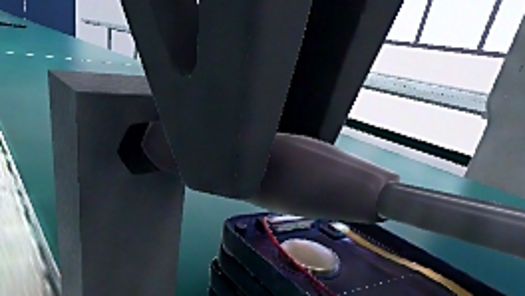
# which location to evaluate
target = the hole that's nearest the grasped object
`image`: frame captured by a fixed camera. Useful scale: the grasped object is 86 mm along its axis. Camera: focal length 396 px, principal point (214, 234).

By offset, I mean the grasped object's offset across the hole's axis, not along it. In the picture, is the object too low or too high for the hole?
It's too high in the picture.

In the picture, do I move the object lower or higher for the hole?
Move it lower in the picture.

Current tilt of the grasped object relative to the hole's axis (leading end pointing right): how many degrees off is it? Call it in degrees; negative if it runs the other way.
-2

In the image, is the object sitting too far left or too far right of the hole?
Right

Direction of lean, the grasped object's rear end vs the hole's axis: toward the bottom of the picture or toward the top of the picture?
up

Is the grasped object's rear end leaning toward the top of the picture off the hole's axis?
yes
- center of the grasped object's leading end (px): (160, 141)
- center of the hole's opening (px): (145, 148)
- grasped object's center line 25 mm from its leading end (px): (228, 159)
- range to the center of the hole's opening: 8.4 cm
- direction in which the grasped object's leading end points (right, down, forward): [-0.53, -0.29, 0.80]
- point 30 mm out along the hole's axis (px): (220, 208)
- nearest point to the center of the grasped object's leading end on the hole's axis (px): (147, 150)
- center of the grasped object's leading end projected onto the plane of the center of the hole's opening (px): (157, 140)
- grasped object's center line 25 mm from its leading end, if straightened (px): (223, 186)
